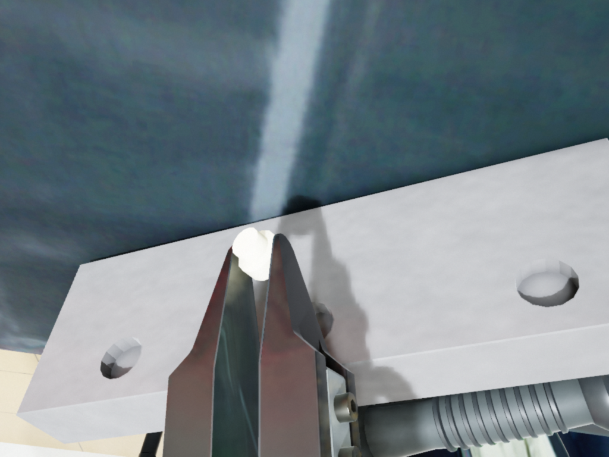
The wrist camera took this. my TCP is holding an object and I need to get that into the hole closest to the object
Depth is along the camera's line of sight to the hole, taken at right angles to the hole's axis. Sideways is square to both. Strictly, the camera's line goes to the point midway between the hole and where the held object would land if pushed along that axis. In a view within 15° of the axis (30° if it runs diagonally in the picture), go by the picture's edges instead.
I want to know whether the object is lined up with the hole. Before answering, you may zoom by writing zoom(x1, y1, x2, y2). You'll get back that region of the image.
zoom(170, 170, 380, 380)
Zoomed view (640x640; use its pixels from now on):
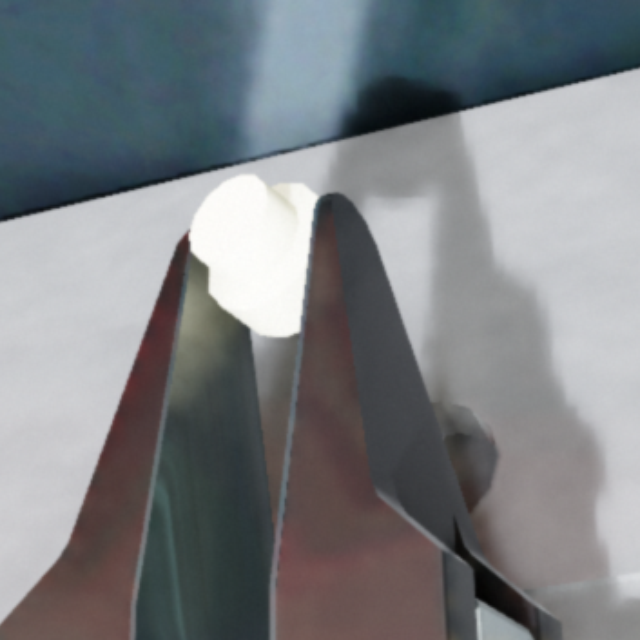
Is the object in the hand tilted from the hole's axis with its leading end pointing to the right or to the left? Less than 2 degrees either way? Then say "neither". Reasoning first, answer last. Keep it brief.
Leading end at (304, 277)
10 mm back along its center line: (227, 217)
If it were straight, that would be at (254, 199)
The difference has a component of 32.2 px to the left
At about 12.69 px/mm, that's 32.2 / 12.69 = 2.5 mm
Its back end leans asin(2.5 / 10) = 14° that way, so its leading end points to the right
Answer: right
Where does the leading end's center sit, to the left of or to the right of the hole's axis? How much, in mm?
0.4 mm right
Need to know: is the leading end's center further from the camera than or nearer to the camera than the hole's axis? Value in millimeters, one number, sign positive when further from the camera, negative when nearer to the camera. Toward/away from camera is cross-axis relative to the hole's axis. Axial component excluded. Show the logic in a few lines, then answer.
Leading end at (304, 277), hole at (422, 468)
Gap along the axis ≈ 35.2 mm
Pushed straight in, it lands at (446, 499)
Its miss has a component of 39.1 px nearer to the camera
Scale that way ≈ 8.04 px/mm
Offset = 39.1 / 8.04 = 4.9 mm
Answer: -4.9
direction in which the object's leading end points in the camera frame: [0.57, 0.52, 0.64]
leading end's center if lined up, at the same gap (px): (279, 247)
